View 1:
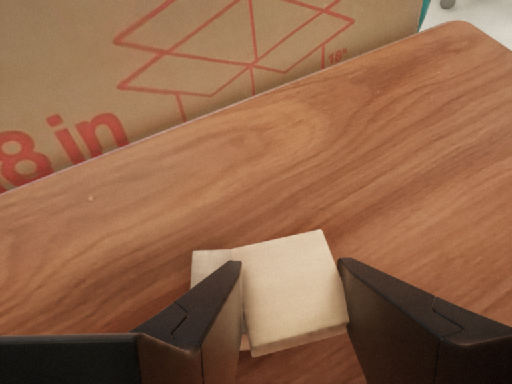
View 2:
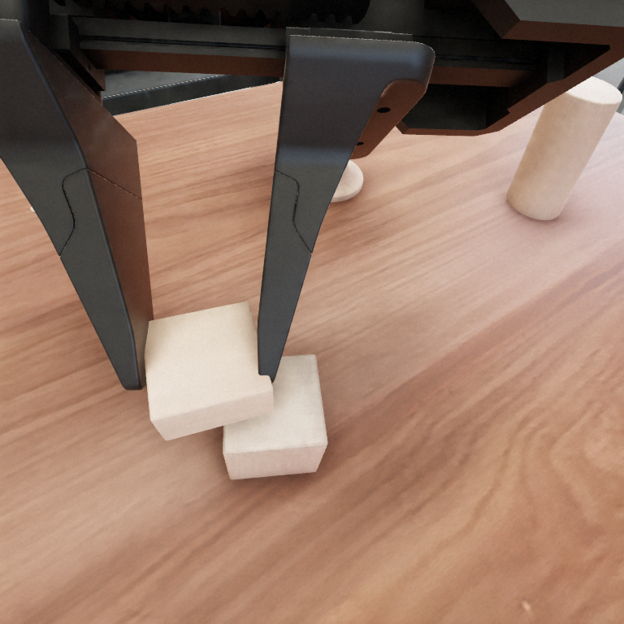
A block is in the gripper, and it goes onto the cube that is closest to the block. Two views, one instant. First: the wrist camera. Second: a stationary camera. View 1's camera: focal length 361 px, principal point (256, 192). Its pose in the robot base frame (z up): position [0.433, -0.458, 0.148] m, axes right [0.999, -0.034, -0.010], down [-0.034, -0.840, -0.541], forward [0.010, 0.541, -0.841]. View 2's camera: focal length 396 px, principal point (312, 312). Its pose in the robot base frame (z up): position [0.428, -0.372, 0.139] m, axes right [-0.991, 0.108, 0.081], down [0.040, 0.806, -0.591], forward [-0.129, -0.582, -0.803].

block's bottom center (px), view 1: (286, 299)
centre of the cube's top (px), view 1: (232, 288)
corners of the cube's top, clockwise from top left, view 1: (192, 249), (273, 246), (278, 333), (186, 336)
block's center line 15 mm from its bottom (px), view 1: (289, 282)
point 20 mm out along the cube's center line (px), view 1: (228, 266)
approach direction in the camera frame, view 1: [0.01, 0.54, 0.84]
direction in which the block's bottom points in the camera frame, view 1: [0.01, 0.56, 0.83]
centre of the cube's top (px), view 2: (273, 398)
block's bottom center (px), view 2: (212, 380)
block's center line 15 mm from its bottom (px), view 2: (204, 354)
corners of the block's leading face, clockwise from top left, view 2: (154, 350), (250, 329), (273, 412), (164, 442)
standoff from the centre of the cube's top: 3.8 mm
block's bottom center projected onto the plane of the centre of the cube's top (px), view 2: (213, 386)
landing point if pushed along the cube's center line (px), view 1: (285, 302)

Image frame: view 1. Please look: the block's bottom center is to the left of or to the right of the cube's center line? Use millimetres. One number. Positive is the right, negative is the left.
17.4

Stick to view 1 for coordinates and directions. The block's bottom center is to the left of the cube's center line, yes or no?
no

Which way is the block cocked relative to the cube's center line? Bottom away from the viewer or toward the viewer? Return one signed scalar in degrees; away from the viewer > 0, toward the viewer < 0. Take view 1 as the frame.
-1

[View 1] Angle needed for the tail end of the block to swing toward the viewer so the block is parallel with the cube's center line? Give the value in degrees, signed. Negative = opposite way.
1

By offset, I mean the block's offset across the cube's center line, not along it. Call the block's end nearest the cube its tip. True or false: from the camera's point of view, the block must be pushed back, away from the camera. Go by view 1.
True

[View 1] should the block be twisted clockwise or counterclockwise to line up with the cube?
clockwise

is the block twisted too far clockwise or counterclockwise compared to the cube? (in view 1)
counterclockwise

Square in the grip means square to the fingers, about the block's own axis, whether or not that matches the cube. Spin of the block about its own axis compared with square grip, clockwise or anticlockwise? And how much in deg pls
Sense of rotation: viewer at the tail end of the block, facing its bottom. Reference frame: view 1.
anticlockwise, 13°
